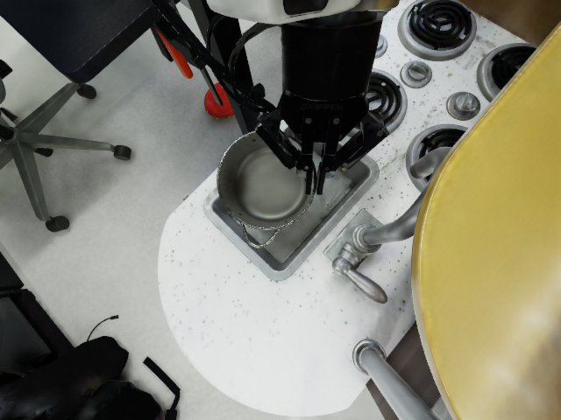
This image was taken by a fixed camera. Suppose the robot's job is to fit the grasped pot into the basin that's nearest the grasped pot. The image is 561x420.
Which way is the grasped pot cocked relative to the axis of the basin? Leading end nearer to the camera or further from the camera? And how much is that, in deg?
13 degrees further
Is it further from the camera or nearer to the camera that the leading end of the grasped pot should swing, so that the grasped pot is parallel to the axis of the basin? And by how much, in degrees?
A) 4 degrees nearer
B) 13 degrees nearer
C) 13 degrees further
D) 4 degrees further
B
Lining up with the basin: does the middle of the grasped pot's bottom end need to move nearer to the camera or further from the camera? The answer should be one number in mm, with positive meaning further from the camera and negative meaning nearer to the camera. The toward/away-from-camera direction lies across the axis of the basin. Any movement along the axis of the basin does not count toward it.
-5.6
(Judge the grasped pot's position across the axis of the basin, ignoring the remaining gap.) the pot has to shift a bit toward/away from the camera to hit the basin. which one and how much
toward, 5.6 mm
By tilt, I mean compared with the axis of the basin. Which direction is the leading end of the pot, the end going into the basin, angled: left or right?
right
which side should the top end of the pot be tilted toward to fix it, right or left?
right
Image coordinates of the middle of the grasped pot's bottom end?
(271, 184)
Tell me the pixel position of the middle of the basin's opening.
(290, 188)
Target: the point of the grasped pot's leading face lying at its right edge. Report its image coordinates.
(305, 177)
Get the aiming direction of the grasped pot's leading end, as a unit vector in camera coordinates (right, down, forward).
[0.08, -0.03, 1.00]
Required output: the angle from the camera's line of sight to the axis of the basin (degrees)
17
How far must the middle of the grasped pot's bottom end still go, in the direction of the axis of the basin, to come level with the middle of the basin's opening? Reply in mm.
Unclear from this far: probably 1 to 41 mm. A closer look would help.
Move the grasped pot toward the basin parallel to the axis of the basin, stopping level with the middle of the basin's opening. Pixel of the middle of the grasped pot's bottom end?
(273, 188)
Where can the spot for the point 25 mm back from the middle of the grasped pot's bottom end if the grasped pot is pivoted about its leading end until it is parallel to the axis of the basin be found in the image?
(269, 178)
